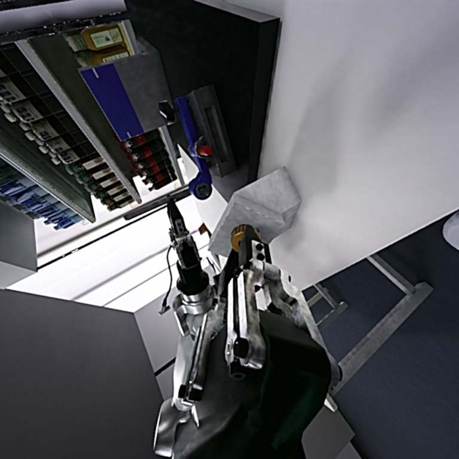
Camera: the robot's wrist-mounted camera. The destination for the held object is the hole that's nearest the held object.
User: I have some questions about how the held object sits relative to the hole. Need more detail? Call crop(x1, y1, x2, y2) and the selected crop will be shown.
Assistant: crop(220, 170, 320, 270)
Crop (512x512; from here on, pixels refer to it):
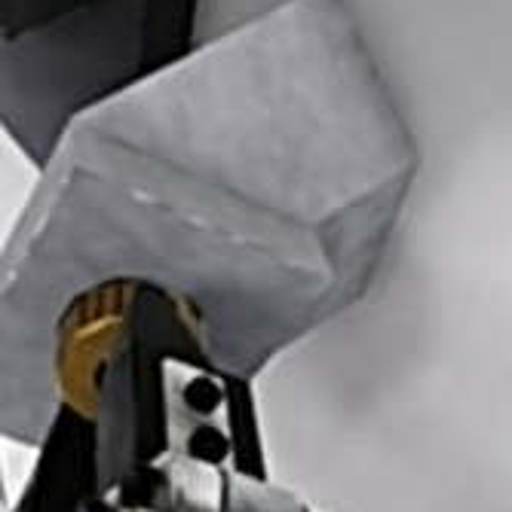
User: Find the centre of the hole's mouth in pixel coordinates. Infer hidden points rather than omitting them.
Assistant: (130, 338)
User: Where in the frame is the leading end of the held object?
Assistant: (130, 340)
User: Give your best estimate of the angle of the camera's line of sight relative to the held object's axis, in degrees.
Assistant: 37°
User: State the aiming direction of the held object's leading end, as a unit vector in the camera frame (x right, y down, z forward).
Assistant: [0.08, -0.58, 0.81]
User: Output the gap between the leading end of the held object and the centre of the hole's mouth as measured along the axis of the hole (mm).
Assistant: 18.4 mm
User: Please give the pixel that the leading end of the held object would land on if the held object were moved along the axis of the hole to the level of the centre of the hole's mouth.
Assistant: (126, 288)
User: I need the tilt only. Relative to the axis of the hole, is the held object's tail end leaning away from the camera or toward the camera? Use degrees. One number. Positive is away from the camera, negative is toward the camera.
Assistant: -1
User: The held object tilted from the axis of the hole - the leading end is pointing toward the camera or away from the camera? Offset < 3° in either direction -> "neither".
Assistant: neither
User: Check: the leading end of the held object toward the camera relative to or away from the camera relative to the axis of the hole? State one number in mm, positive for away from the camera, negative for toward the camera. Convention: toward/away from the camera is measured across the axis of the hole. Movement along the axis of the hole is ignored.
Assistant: -13.9
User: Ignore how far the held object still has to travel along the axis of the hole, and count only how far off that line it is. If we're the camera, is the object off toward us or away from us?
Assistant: toward us
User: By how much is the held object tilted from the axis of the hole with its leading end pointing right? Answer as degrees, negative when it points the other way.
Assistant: 3
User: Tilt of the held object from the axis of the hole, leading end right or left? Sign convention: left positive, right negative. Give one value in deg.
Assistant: -3
